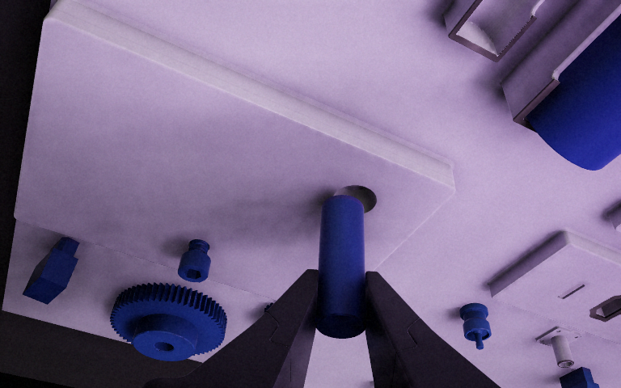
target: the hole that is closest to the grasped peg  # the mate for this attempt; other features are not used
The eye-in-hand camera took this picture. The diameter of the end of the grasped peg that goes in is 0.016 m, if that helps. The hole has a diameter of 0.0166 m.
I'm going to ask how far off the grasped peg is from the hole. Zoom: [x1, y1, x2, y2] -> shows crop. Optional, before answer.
[260, 120, 470, 330]
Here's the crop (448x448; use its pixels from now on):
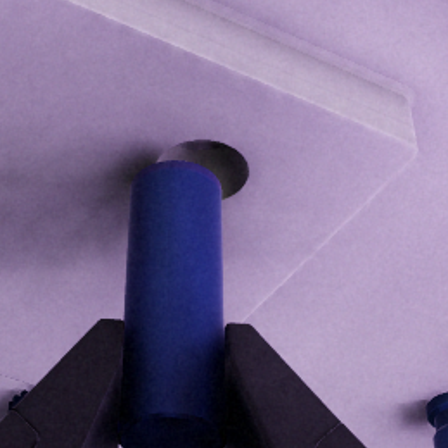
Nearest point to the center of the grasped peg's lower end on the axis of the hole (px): (201, 200)
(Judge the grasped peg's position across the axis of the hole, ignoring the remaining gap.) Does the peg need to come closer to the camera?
No.
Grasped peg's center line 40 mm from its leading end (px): (171, 387)
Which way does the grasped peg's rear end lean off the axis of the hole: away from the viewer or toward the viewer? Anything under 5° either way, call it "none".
none
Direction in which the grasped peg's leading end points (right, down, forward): [0.06, -0.74, 0.67]
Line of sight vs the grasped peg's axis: 49°
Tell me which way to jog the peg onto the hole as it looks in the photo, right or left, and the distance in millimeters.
Right, 4.5 millimeters
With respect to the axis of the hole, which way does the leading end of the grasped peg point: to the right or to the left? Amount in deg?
0°
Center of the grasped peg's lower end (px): (175, 188)
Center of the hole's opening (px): (201, 173)
